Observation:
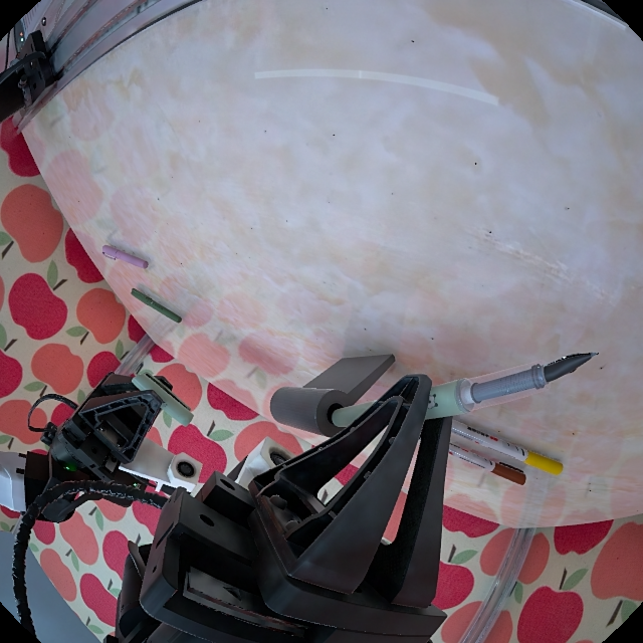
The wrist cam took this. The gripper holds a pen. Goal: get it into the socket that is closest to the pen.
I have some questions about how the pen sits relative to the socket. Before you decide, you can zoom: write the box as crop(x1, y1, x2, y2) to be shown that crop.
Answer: crop(290, 370, 400, 480)
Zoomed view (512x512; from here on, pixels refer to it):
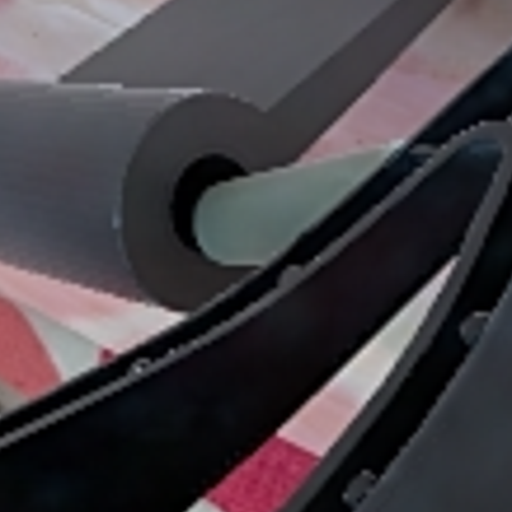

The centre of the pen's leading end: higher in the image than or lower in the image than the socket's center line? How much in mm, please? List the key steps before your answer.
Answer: Leading end at (224, 224), socket at (212, 204)
Gap along the axis ≈ 2.7 mm
Pushed straight in, it lands at (209, 222)
Its miss has a component of 17.4 px toward the bottom of the picture
Scale that way ≈ 8.37 px/mm
Offset = 17.4 / 8.37 = 2.1 mm
=> 2.1 mm lower

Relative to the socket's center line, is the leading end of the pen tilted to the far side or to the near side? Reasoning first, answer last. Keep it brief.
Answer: If it were straight, the pen would be seen about 40° from end-on
It's seen about 32° from end-on
Its rear end leans 40 - 32 = 8° to the near side, so its leading end points to the far side
=> far side

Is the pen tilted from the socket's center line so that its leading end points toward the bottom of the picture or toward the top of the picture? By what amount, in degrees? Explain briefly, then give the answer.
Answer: Leading end at (224, 224)
10 mm back along its center line: (272, 218)
If it were straight, that would be at (282, 234)
The difference has a component of 14.3 px toward the top of the picture
At about 8.93 px/mm, that's 14.3 / 8.93 = 1.6 mm
Its rear end leans asin(1.6 / 10) = 9° that way, so its leading end points toward the bottom of the picture
=> 9° down

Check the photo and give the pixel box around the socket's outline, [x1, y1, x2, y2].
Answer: [170, 153, 252, 255]

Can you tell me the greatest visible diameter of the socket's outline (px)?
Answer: 103

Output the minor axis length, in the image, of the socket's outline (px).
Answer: 80

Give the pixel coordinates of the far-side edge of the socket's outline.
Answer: (251, 211)

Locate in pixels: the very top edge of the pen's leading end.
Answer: (227, 184)

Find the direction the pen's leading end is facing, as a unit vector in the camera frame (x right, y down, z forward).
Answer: [-0.49, 0.34, 0.80]

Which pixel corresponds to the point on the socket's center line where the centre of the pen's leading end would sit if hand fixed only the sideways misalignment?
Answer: (227, 207)
